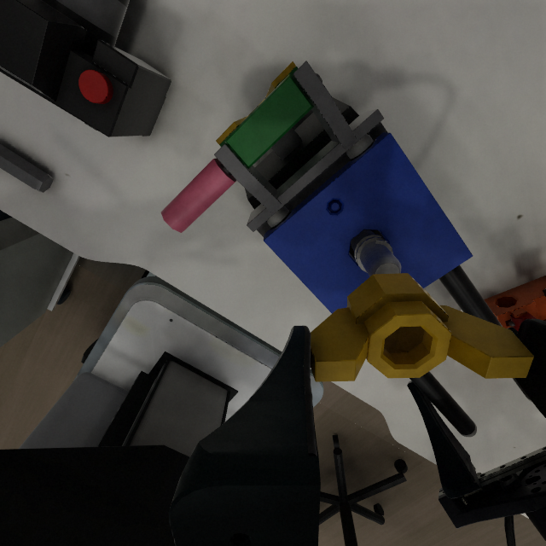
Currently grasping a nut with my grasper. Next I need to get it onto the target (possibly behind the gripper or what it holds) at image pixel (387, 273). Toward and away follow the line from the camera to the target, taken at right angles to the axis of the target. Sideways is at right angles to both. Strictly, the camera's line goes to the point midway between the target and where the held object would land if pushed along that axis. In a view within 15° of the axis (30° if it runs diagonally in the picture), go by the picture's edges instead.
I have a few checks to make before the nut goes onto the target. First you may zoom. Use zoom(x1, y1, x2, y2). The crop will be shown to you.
zoom(320, 220, 490, 390)
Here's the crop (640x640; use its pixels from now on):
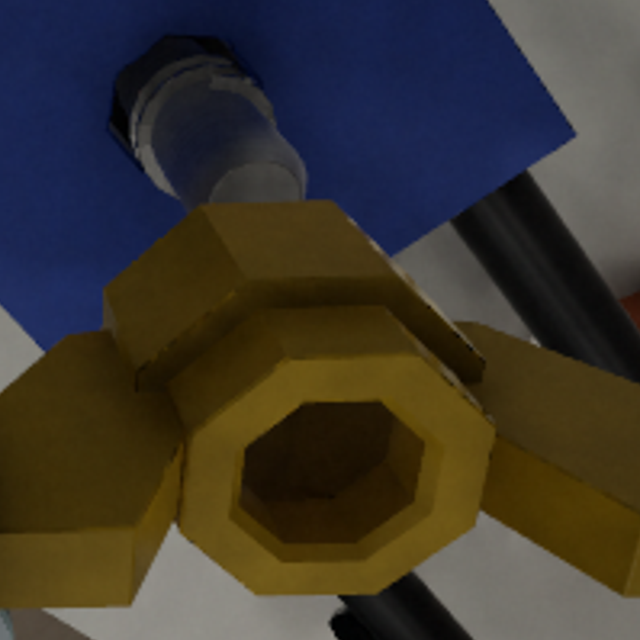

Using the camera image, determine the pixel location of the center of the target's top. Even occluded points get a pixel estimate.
(254, 202)

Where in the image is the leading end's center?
(248, 334)

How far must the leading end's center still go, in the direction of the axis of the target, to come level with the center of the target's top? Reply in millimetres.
23 mm

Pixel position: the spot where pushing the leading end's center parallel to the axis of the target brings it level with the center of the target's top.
(196, 245)

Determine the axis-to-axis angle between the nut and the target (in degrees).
0.6
